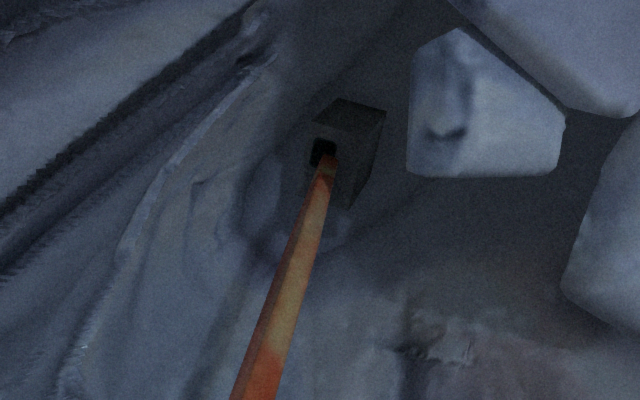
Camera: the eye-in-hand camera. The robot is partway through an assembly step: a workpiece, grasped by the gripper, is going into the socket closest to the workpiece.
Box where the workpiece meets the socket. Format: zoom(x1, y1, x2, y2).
zoom(290, 110, 390, 210)
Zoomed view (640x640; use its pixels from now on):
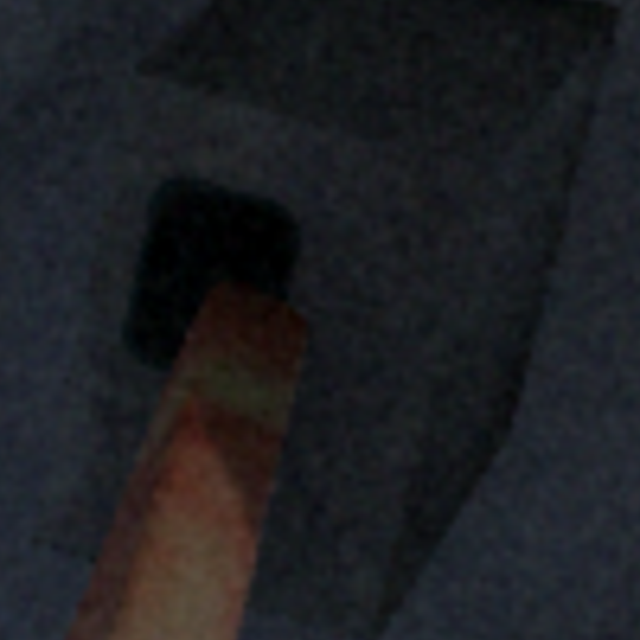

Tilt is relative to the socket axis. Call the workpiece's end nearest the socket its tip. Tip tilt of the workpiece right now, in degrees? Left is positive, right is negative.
+8°

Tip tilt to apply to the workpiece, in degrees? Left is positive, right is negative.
-8°

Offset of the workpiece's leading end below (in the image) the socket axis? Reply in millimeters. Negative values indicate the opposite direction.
1.4

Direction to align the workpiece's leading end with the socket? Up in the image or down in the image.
up

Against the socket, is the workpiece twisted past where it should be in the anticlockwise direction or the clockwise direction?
clockwise

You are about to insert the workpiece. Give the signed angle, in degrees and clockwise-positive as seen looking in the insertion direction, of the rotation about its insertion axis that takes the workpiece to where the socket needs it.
-17°

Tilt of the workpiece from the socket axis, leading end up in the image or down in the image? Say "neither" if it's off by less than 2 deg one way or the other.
up

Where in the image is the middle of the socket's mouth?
(211, 285)

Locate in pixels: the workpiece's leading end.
(250, 324)

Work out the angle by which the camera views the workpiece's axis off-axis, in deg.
22

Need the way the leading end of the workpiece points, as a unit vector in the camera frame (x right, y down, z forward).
[0.13, -0.40, 0.91]

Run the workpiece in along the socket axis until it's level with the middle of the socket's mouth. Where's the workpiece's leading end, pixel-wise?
(263, 309)
